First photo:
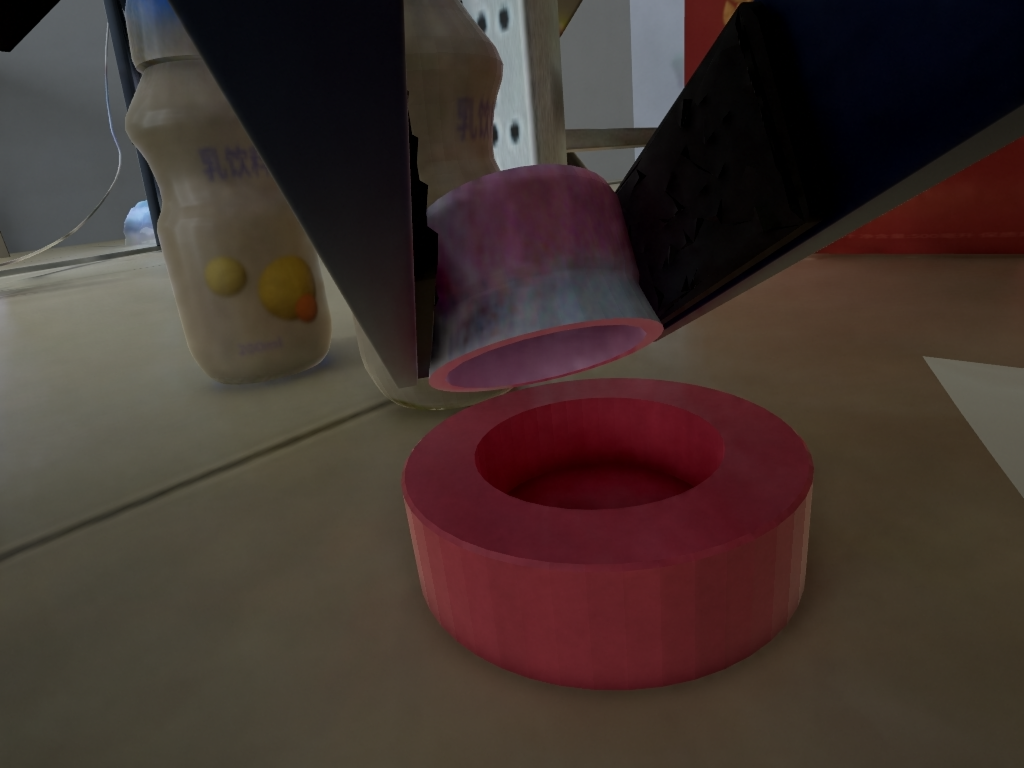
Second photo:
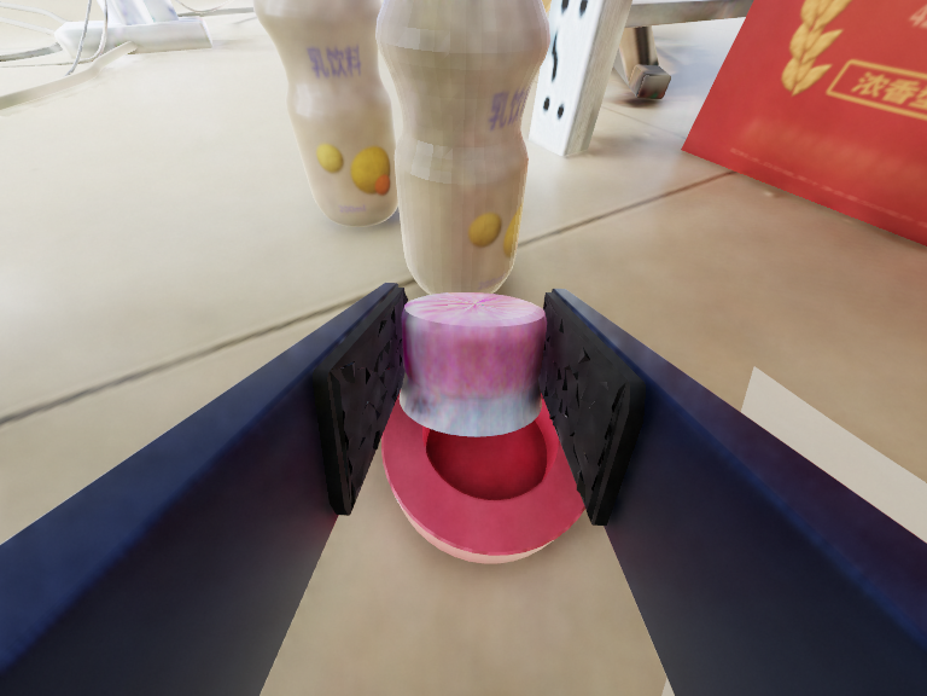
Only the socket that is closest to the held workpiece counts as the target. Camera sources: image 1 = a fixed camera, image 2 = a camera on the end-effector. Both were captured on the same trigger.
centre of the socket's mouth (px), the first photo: (595, 442)
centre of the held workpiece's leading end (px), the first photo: (545, 360)
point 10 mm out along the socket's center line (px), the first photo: (591, 388)
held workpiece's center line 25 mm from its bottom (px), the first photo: (513, 221)
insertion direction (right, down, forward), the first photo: [0.11, 0.94, 0.33]
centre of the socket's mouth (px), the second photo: (490, 427)
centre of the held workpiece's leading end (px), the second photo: (470, 394)
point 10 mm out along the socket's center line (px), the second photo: (493, 412)
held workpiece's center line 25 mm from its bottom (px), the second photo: (474, 305)
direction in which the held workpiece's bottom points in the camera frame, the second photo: [-0.04, 0.94, 0.35]
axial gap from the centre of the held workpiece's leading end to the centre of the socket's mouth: 15.4 mm
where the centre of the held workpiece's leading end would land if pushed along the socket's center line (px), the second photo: (468, 419)
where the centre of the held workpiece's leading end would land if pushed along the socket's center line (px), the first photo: (553, 444)

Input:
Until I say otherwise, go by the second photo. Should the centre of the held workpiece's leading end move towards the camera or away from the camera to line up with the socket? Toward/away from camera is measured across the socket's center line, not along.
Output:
towards

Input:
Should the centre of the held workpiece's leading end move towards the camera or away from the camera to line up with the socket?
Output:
towards

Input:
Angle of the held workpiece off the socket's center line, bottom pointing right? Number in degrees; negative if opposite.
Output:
4

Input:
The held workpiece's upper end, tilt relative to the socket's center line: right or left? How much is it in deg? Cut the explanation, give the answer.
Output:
left, 4°

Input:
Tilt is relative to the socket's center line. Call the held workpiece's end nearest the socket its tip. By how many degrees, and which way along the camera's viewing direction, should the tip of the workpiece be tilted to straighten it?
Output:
30° away from the camera

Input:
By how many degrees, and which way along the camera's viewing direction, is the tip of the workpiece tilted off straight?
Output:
30° toward the camera
